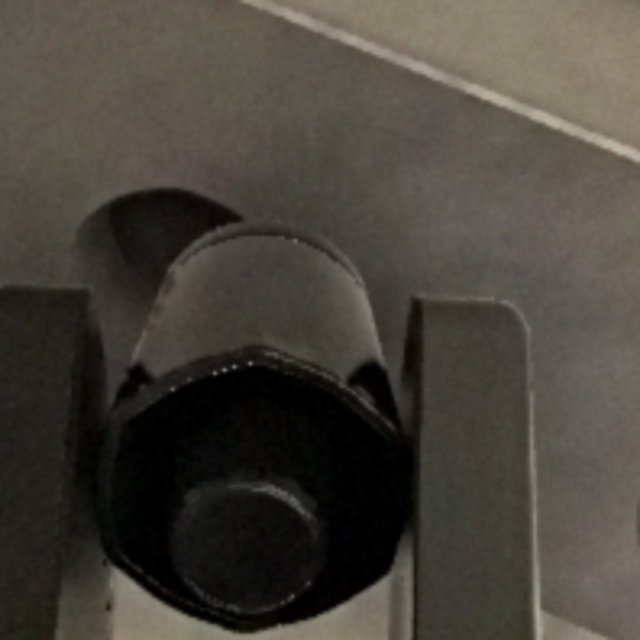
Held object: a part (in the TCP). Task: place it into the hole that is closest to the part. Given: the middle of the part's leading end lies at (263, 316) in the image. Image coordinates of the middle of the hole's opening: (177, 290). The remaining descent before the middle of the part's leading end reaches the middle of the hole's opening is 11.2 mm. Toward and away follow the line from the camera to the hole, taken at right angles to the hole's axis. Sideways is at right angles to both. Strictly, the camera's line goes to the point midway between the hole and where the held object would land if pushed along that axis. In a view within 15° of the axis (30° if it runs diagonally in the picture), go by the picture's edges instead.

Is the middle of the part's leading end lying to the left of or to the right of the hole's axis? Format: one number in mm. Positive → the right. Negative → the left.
6

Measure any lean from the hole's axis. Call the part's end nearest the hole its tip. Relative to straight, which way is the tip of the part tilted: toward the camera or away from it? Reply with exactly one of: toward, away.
away

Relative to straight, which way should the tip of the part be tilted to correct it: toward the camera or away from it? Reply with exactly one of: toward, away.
toward

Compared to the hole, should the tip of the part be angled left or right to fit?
Right.

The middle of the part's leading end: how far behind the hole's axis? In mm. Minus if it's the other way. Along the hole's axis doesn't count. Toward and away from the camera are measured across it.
-9
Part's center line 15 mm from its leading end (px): (255, 427)
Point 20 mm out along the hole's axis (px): (93, 445)
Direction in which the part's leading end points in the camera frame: [0.01, -0.33, 0.94]
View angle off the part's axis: 27 degrees
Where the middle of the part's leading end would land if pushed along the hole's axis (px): (299, 236)
